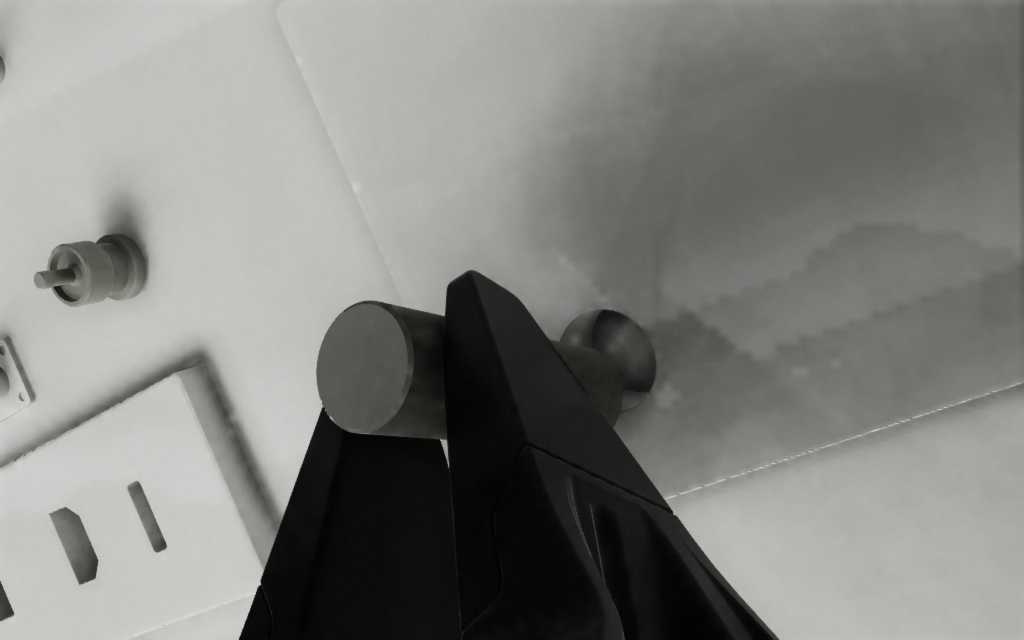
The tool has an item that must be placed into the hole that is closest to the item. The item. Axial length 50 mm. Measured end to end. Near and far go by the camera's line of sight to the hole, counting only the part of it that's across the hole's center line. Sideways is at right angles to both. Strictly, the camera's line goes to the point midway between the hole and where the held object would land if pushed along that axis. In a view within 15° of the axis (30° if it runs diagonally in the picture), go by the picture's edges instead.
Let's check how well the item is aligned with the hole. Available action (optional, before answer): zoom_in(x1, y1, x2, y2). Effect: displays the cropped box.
zoom_in(220, 110, 750, 640)
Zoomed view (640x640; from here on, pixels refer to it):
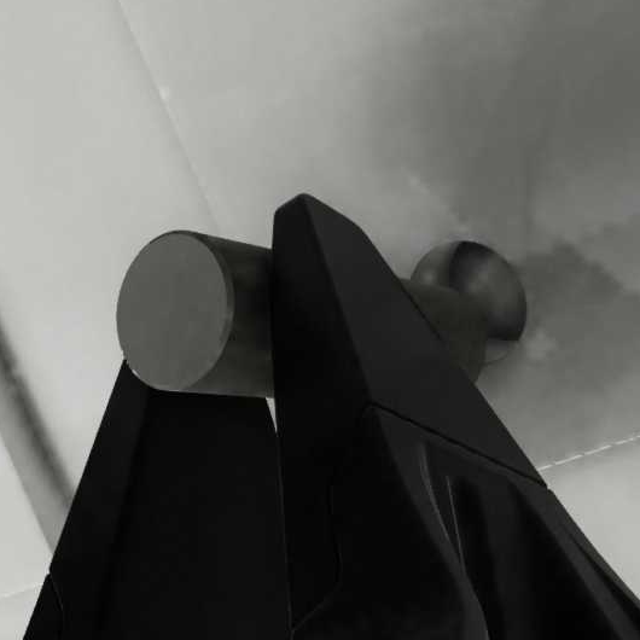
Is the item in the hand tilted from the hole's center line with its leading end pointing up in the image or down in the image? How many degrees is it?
Down, 20 degrees
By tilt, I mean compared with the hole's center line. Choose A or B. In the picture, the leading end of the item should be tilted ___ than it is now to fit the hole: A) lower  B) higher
B
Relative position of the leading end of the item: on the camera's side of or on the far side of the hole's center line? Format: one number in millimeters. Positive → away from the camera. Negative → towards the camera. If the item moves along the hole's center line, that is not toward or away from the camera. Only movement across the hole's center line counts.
+5.1
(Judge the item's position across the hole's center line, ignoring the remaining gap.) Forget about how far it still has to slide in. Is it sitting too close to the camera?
No
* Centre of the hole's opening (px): (465, 303)
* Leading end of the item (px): (434, 347)
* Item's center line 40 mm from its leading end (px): (232, 318)
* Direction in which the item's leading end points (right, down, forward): [0.58, 0.14, 0.80]
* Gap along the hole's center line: 4.3 mm
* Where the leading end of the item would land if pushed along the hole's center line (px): (447, 340)
